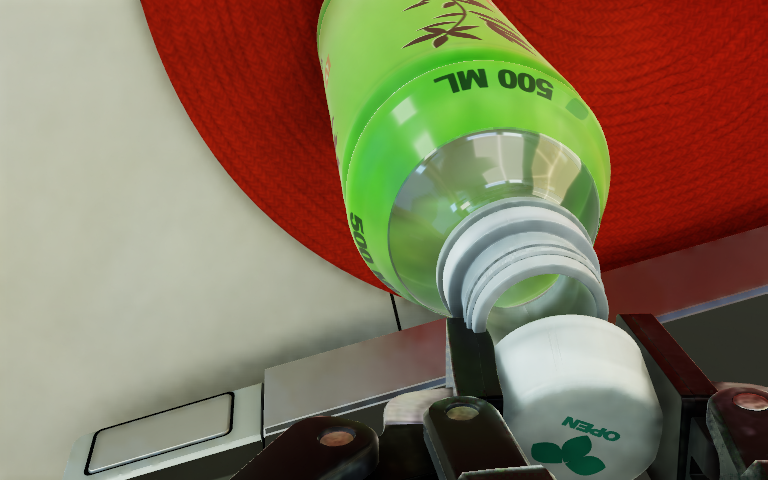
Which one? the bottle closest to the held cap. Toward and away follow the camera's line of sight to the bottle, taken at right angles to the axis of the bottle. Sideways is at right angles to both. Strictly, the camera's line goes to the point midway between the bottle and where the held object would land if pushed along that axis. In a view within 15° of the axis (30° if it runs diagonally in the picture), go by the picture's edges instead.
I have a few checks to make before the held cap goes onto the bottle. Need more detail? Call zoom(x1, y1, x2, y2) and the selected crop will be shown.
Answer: zoom(370, 160, 690, 480)
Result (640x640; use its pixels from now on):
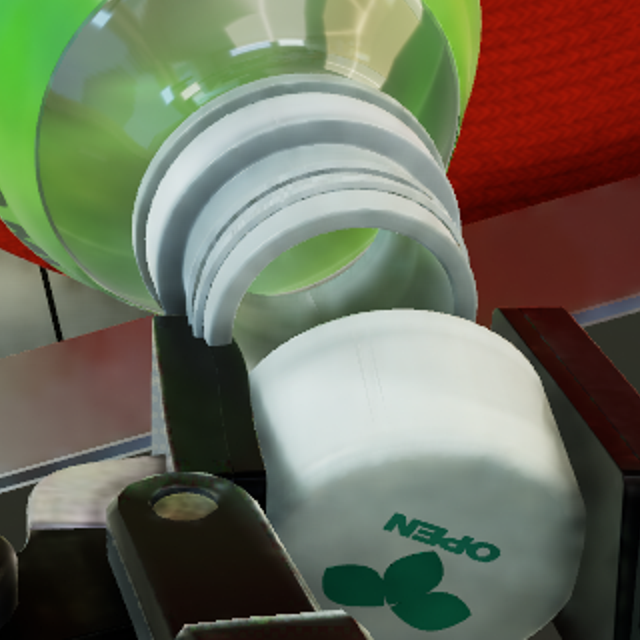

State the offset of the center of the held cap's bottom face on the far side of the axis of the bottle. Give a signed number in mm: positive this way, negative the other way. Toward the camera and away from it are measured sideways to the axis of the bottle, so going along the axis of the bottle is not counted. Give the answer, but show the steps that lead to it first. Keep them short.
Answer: Leading end at (380, 427), bottle at (344, 327)
Gap along the axis ≈ 5.1 mm
Pushed straight on, it lands at (365, 394)
Its miss has a component of 69.3 px further from the camera
Scale that way ≈ 8.44 px/mm
Offset = 69.3 / 8.44 = 8.2 mm
So: 8.2

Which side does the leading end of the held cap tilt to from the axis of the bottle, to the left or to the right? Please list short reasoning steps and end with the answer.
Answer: Leading end at (380, 427)
10 mm back along its center line: (400, 507)
If it were straight, that would be at (414, 497)
The difference has a component of 16.7 px to the left
At about 11.57 px/mm, that's 16.7 / 11.57 = 1.4 mm
Its rear end leans asin(1.4 / 10) = 8° that way, so its leading end points to the right
So: right

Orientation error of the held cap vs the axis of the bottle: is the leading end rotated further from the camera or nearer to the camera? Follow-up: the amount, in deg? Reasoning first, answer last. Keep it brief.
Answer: If it were straight, the held cap would be seen about 41° from end-on
It's seen about 45° from end-on
Its rear end leans 45 - 41 = 4° further from the camera, so its leading end points nearer to the camera
So: 4 degrees nearer
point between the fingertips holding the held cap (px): (355, 404)
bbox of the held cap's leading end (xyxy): [218, 302, 544, 539]
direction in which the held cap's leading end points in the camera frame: [0.00, -0.58, 0.82]
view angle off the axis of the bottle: 38 degrees
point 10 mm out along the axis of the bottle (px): (375, 392)
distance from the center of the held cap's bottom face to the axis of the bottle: 8.3 mm
